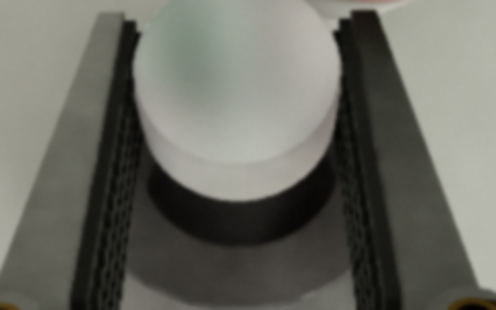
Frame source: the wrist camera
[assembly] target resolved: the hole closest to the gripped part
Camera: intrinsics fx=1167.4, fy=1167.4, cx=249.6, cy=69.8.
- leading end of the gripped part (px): [238, 112]
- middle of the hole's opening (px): [240, 158]
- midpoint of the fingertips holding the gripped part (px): [238, 72]
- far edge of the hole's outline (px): [237, 78]
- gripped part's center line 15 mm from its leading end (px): [237, 76]
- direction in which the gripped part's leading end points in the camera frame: [0.00, 0.42, 0.91]
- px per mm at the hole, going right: 5.4
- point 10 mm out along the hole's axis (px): [239, 128]
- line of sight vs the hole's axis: 32.1 degrees
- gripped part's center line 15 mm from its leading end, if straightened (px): [236, 60]
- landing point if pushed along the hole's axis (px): [240, 167]

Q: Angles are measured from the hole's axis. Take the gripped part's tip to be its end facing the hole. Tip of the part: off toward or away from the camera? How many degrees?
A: Away, 11.7°

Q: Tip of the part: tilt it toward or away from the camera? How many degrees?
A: Toward, 11.7°

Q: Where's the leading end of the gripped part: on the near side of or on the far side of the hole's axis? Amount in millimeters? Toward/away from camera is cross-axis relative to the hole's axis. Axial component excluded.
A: near side, 2 mm

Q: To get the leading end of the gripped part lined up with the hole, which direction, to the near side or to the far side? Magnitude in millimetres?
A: far side, 2 mm
